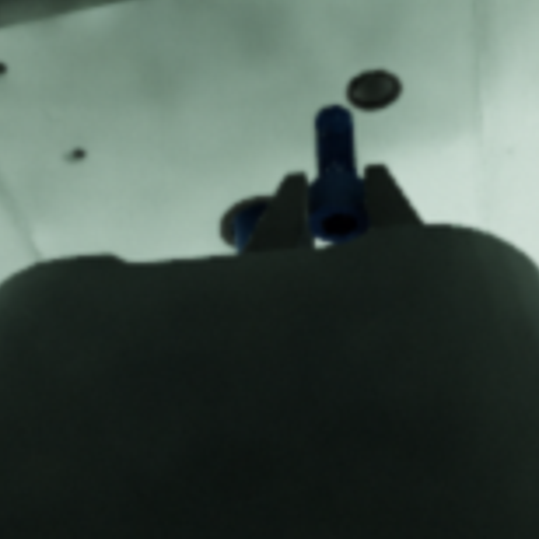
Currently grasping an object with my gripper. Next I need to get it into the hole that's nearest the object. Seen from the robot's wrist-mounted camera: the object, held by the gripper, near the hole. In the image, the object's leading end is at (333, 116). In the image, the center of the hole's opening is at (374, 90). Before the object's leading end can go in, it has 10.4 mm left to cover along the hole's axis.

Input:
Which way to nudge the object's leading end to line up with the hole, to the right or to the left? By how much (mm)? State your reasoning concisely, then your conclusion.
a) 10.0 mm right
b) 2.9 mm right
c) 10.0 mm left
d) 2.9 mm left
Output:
Leading end at (333, 116), hole at (374, 90)
Gap along the axis ≈ 10.4 mm
Pushed straight in, it lands at (325, 83)
Its miss has a component of 44.8 px to the left
Scale that way ≈ 4.49 px/mm
Offset = 44.8 / 4.49 = 10.0 mm
So: a
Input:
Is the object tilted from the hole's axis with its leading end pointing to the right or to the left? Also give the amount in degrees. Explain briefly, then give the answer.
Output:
Leading end at (333, 116)
20 mm back along its center line: (337, 191)
If it were straight, that would be at (351, 190)
The difference has a component of 13.3 px to the left
At about 5.16 px/mm, that's 13.3 / 5.16 = 2.6 mm
Its rear end leans asin(2.6 / 20) = 7° that way, so its leading end points to the right
So: right, 7°
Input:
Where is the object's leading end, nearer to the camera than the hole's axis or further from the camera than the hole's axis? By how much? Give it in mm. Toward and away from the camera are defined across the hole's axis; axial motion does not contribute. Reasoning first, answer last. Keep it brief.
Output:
Leading end at (333, 116), hole at (374, 90)
Gap along the axis ≈ 10.4 mm
Pushed straight in, it lands at (325, 83)
Its miss has a component of 19.4 px nearer to the camera
Scale that way ≈ 3.24 px/mm
Offset = 19.4 / 3.24 = 6.0 mm
So: nearer, 6.0 mm
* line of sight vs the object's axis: 46°
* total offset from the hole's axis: 11.7 mm
